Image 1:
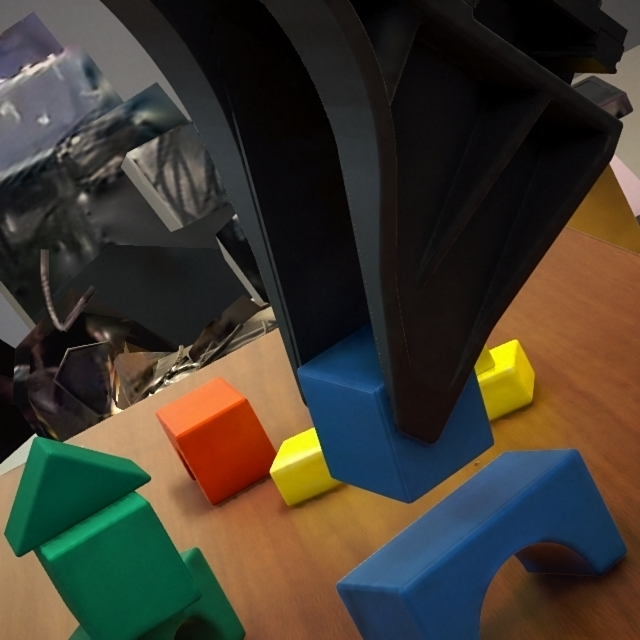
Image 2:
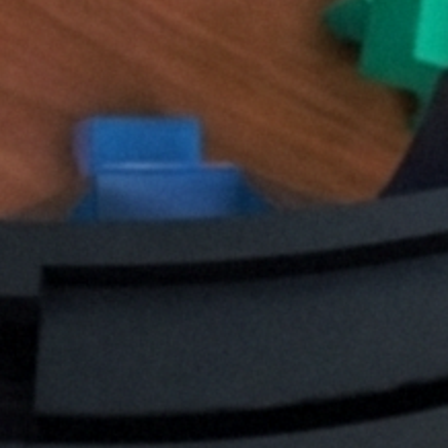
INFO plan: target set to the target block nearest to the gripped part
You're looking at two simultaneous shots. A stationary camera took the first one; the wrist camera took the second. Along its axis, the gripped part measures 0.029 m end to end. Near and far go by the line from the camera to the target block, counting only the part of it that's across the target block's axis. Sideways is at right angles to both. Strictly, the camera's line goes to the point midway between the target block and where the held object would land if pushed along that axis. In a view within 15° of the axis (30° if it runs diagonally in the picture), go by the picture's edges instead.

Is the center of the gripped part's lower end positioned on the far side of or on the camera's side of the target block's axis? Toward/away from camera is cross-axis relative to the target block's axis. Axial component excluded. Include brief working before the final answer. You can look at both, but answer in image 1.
Image 1: leading end at (412, 461), target block at (456, 514)
Image 2: leading end at (166, 222), target block at (148, 233)
Let g be the gap along the axis, d the offset away from image 1's camera, and s the offset to the right in image 1
s ≈ -3.3 mm
In image 1 it looks 15.3 mm out along the axis: 0.95 g + 0.32 d = 15.3
In image 2 it looks 3.1 mm out along the axis: 0.26 g + 0.95 d - 0.19 s = 3.1
Solving: g = 16.8 mm, d = -2.0 mm
=> camera's side
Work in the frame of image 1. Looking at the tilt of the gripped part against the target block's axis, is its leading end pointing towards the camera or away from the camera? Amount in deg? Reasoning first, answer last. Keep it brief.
If it were straight, the gripped part would be seen about 73° from end-on
It's seen about 62° from end-on
Its back end leans 73 - 62 = 11° towards the camera, so its leading end points away from the camera
=> away, 11 deg
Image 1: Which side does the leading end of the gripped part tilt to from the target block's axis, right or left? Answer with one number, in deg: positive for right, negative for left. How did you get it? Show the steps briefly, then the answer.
Leading end at (412, 461)
10 mm back along its center line: (401, 424)
If it were straight, that would be at (393, 424)
The difference has a component of 7.4 px right
At about 4.38 px/mm, that's 7.4 / 4.38 = 1.7 mm
Its back end leans asin(1.7 / 10) = 10° that way, so its leading end points left
=> -10
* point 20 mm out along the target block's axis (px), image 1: (418, 441)
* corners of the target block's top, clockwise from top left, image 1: (331, 584), (504, 449), (579, 445), (401, 589)
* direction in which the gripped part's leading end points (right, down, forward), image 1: [0.27, 0.88, 0.39]
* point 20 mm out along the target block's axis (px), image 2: (171, 240)
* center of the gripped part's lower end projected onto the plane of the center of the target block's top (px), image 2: (148, 218)
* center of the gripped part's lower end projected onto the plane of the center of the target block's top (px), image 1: (444, 523)
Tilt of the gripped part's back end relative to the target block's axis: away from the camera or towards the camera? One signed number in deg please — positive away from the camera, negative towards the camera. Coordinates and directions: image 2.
-14
